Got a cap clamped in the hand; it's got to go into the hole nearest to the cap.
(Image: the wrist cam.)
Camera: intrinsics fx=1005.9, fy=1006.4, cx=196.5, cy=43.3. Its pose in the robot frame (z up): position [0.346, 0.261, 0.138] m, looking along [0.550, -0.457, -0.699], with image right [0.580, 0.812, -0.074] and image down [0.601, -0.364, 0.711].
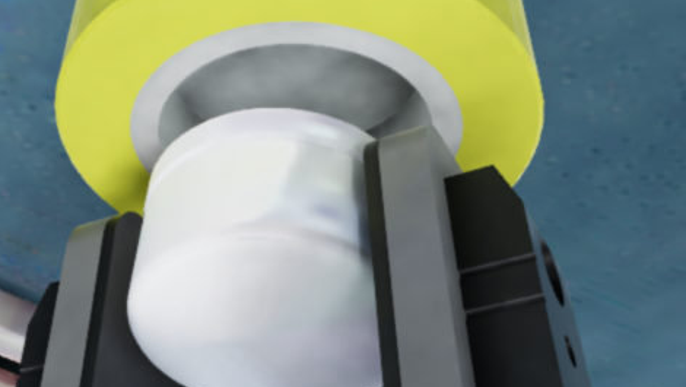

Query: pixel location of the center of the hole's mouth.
(293, 137)
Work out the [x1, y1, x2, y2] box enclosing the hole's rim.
[159, 43, 432, 215]
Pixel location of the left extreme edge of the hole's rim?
(157, 134)
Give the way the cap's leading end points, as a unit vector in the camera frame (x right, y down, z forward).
[0.10, -0.64, 0.76]
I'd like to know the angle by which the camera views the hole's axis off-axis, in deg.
51
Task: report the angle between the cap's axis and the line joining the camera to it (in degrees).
48
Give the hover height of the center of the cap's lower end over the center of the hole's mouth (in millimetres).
5.4
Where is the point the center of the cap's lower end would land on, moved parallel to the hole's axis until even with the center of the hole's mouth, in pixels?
(279, 160)
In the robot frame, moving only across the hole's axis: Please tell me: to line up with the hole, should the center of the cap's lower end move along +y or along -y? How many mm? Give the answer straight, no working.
3.7 mm +y
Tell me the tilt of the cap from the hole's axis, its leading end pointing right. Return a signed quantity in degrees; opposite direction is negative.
1
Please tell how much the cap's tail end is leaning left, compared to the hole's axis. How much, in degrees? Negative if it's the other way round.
1
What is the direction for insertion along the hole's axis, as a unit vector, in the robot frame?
[0.00, 0.00, -1.00]
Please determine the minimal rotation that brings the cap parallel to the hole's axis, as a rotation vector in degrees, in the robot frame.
[2, 5, 0]
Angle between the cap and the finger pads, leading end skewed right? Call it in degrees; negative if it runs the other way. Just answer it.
-1
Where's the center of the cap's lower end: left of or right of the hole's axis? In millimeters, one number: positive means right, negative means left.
-1.6
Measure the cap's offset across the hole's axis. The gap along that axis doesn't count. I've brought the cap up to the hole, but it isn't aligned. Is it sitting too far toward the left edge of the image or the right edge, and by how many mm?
The left edge, 1.6 mm
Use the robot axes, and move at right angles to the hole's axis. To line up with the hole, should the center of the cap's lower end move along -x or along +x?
-x
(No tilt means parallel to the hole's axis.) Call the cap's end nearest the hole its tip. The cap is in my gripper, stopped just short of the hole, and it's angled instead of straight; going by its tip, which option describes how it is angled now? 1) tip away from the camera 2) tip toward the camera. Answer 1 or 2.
1
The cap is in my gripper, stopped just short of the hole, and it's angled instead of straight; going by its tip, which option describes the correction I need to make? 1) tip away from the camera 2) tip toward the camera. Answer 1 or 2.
2
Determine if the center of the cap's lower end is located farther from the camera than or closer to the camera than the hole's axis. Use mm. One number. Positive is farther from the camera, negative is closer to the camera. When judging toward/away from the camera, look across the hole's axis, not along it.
4.4
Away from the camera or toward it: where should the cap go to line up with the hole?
Toward it
